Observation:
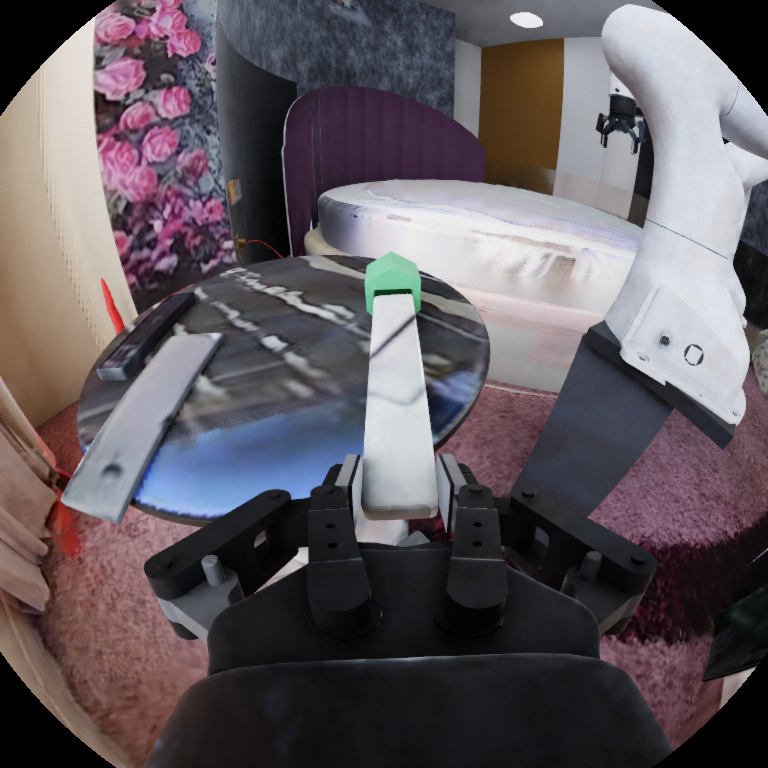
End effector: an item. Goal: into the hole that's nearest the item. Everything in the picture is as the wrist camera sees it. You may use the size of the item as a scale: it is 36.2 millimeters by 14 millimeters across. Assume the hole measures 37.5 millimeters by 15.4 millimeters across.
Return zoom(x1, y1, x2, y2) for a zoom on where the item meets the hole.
zoom(310, 260, 450, 400)
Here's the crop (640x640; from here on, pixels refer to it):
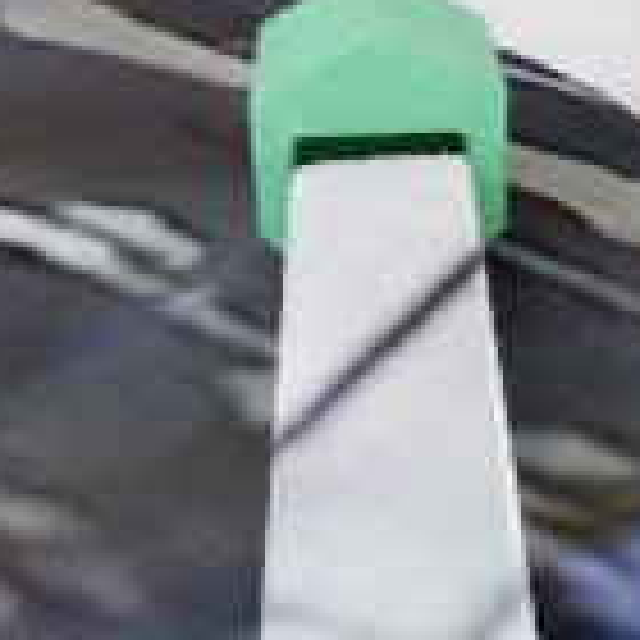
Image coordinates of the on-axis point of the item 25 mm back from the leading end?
[384, 242]
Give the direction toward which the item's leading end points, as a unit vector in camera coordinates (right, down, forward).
[0.01, -0.66, 0.75]
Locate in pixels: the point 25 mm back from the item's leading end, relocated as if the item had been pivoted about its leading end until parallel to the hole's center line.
[385, 238]
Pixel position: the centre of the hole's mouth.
[381, 167]
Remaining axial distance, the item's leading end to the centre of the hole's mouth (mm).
2.8 mm
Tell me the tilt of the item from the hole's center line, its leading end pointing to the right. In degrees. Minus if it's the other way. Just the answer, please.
+1
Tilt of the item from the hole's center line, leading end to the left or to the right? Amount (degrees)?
Right, 1°
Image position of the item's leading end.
[382, 184]
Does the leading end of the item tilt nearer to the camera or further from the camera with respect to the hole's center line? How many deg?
Nearer, 2°
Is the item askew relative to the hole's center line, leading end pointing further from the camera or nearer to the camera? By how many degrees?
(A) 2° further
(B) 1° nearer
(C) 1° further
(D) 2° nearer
D
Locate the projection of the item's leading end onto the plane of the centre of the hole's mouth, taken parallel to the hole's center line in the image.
[381, 178]
